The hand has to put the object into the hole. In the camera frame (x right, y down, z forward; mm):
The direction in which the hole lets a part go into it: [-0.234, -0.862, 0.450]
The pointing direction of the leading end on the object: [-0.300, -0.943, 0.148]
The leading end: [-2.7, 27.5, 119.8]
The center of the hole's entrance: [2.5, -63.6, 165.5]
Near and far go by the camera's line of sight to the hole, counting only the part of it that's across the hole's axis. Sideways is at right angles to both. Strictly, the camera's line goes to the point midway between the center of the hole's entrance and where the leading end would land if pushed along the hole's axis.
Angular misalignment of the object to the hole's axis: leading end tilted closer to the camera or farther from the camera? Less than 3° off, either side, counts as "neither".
closer

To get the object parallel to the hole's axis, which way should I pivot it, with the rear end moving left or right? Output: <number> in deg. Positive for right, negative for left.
-2

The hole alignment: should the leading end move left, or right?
right
